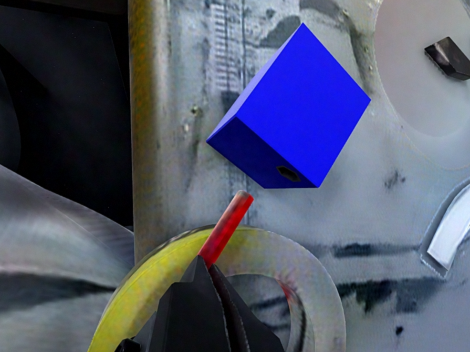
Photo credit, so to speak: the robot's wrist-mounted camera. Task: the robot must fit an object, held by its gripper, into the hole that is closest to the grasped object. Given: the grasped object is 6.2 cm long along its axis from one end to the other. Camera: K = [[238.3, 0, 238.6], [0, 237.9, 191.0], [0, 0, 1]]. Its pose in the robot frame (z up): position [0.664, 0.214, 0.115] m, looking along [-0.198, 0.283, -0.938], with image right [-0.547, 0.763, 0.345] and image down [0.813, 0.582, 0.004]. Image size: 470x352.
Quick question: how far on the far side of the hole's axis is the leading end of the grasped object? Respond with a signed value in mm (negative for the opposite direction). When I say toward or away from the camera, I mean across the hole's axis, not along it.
+1.7
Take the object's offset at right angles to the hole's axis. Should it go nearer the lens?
Yes
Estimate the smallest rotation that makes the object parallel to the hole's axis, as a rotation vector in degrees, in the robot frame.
[0, 1, -1]
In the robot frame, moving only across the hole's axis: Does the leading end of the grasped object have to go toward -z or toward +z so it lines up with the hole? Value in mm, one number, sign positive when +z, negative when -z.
+4.9
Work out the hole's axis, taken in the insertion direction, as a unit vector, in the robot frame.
[-1.00, 0.00, 0.00]
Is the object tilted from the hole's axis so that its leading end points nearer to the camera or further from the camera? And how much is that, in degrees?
0.8° further
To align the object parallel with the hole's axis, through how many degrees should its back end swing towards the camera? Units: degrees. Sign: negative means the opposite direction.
-0.8
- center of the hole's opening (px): (288, 174)
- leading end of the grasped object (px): (246, 193)
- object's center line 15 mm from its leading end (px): (225, 227)
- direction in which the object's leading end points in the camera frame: [0.53, -0.82, 0.21]
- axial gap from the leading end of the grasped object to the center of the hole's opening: 15.0 mm
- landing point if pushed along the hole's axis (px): (267, 162)
